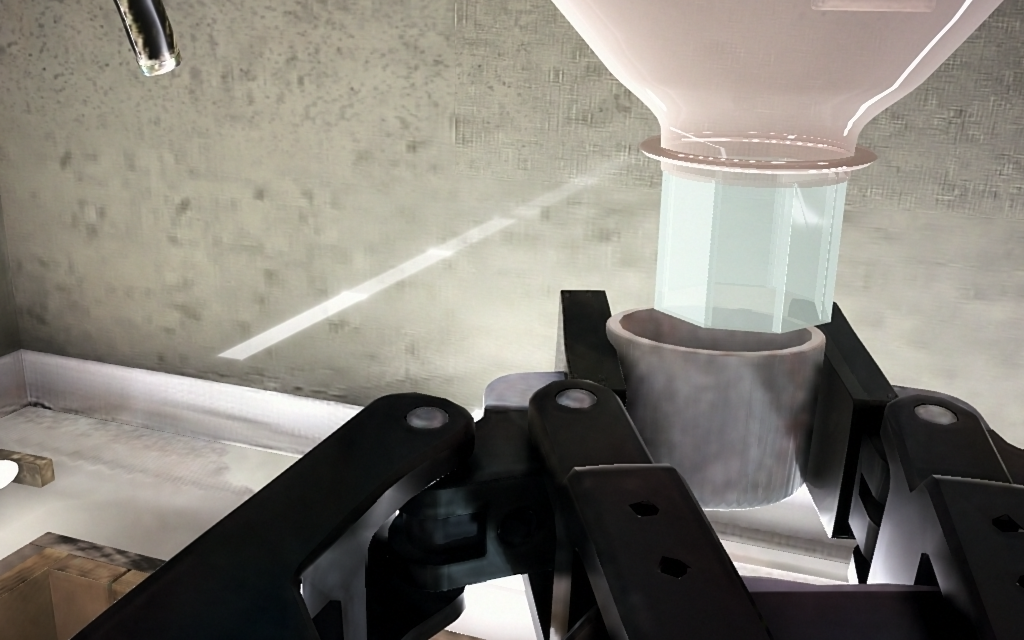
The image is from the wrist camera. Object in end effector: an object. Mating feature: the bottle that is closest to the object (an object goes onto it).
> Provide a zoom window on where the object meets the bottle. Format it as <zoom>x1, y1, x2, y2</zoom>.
<zoom>540, 210, 920, 590</zoom>
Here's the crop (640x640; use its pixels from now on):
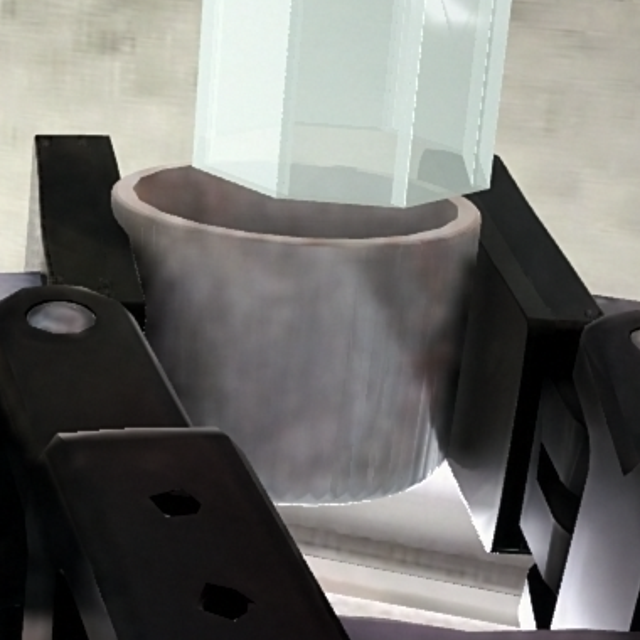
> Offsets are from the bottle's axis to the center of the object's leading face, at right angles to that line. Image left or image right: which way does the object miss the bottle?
Image left
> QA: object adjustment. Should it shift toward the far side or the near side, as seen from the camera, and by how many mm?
Far side, 2 mm
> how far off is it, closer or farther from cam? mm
closer, 2 mm
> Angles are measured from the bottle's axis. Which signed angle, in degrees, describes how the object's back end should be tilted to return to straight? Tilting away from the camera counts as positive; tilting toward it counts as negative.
+4°
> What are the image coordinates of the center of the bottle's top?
(336, 160)
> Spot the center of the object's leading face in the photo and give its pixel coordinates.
(293, 194)
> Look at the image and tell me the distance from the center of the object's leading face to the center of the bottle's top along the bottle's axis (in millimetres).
3 mm
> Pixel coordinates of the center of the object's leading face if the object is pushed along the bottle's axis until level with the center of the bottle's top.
(296, 164)
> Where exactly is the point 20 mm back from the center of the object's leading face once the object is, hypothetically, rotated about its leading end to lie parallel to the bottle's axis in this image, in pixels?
(276, 402)
